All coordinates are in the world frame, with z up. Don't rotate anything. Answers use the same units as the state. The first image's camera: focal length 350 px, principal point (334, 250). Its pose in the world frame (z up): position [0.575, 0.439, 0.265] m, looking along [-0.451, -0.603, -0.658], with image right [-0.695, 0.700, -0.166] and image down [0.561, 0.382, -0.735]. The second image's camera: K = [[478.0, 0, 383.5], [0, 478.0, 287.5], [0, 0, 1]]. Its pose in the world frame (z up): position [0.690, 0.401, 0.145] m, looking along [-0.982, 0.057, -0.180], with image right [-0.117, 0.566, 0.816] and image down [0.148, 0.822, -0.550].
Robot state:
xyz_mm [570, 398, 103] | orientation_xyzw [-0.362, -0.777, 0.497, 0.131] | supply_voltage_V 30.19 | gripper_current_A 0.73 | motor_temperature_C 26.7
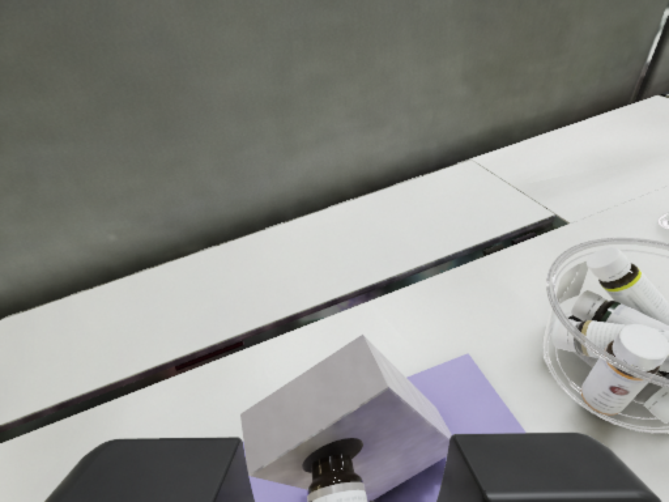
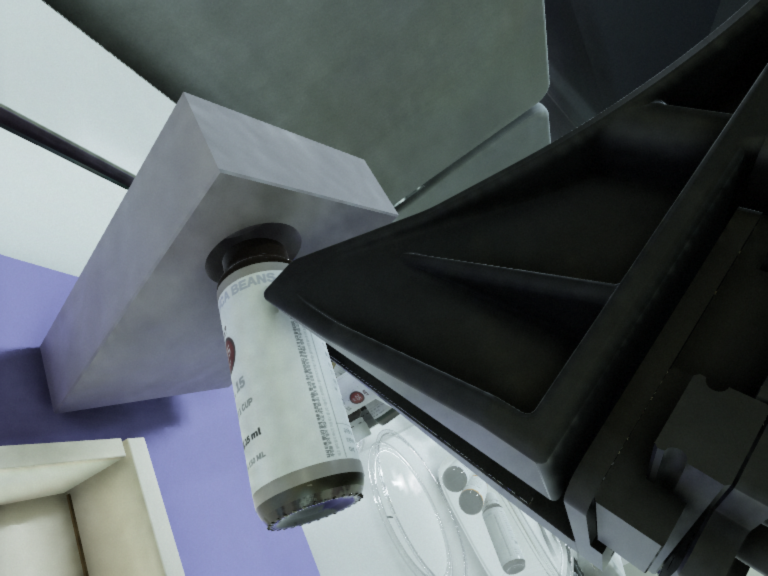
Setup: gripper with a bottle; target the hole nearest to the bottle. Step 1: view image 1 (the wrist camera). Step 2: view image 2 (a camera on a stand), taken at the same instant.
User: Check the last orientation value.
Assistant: [-0.362, -0.777, 0.497, 0.131]

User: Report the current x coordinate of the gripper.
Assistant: 570 mm

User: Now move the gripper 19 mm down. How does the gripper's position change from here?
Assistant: [0, 0, -19]
